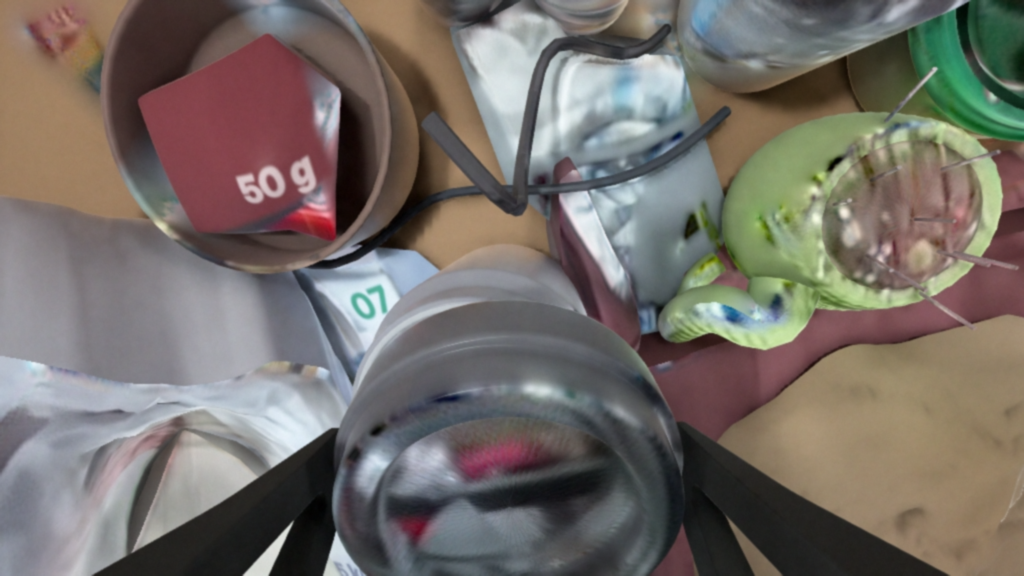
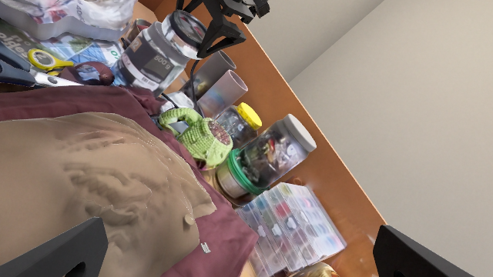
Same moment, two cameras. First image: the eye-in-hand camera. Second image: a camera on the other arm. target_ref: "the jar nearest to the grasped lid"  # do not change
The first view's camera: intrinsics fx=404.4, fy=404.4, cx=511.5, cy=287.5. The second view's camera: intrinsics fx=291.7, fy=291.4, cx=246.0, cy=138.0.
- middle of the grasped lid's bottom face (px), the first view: (508, 433)
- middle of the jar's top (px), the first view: (472, 420)
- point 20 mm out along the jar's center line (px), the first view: (459, 459)
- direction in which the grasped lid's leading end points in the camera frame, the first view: [-0.01, -0.41, 0.91]
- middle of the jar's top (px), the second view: (174, 39)
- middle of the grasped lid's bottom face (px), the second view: (184, 40)
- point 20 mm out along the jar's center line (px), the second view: (181, 31)
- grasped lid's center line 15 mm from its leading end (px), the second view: (189, 33)
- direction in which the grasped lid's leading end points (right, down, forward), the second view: [-0.66, 0.54, 0.53]
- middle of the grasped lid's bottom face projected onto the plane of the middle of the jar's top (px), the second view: (179, 45)
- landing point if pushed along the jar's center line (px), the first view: (512, 409)
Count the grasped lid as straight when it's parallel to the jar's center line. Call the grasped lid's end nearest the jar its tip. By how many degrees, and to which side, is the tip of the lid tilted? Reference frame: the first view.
8° to the left
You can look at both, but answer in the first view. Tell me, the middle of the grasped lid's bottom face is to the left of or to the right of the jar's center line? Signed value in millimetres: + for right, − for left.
11
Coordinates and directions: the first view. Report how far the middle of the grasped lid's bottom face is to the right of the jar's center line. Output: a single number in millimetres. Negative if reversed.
11
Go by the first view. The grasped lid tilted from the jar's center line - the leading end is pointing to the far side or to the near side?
near side
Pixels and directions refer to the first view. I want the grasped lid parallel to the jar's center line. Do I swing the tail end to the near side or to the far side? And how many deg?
11 deg to the near side
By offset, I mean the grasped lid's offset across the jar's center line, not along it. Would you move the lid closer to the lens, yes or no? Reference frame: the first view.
No
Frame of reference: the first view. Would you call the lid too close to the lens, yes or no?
Yes
